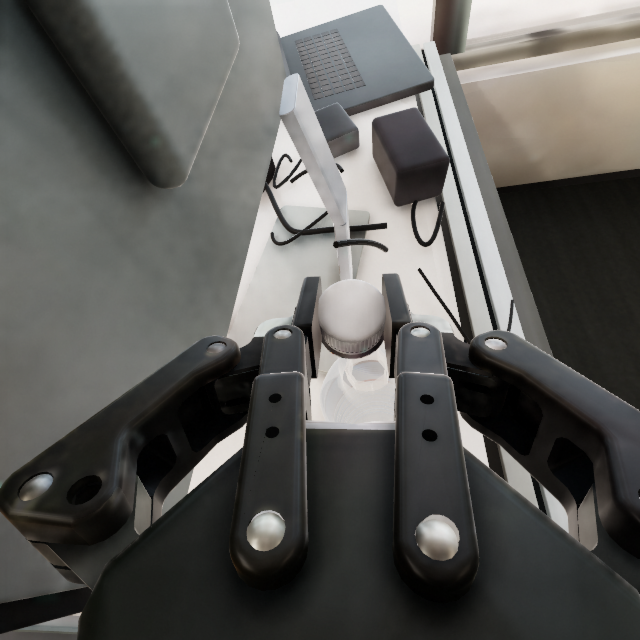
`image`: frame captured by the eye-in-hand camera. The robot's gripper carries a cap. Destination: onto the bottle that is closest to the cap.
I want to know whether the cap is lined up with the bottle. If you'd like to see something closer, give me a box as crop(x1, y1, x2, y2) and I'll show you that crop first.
crop(260, 280, 410, 430)
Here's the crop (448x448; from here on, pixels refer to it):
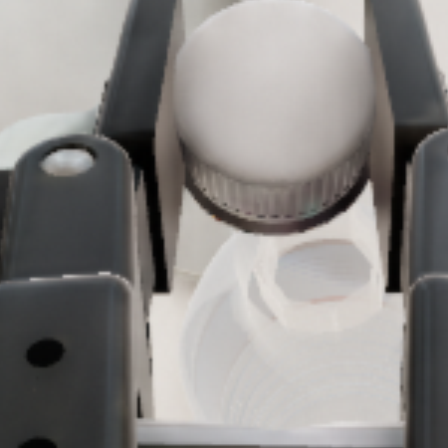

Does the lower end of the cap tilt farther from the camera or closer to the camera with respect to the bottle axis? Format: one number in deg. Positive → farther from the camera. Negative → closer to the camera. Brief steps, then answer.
If it were straight, the cap would be seen about 30° from end-on
It's seen about 24° from end-on
Its top leans 30 - 24 = 6° closer to the camera, so its lower end points farther from the camera
Answer: 6

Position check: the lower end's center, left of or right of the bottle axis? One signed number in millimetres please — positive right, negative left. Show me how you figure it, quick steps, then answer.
Lower end at [274, 139], bottle at [318, 253]
Gap along the axis ≈ 36.6 mm
Pushed straight on, it lands at [296, 251]
Its miss has a component of 21.4 px left
Scale that way ≈ 6.22 px/mm
Offset = 21.4 / 6.22 = 3.4 mm
Answer: -3.4

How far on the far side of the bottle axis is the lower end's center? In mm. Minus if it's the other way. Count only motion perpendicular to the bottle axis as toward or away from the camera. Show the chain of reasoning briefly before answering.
Lower end at [274, 139], bottle at [318, 253]
Gap along the axis ≈ 36.6 mm
Pushed straight on, it lands at [296, 251]
Its miss has a component of 5.8 px farther from the camera
Scale that way ≈ 5.71 px/mm
Offset = 5.8 / 5.71 = 1.0 mm
Answer: 1.0

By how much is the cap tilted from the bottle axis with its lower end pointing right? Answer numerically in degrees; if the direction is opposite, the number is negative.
-4

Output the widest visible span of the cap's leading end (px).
206 px

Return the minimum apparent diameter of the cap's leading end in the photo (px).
187 px

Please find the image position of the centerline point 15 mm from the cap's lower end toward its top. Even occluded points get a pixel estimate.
[272, 89]

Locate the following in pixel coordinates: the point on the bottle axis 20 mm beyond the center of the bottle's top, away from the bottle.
[310, 197]

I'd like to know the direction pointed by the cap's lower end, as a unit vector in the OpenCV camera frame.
[0.09, 0.42, 0.90]
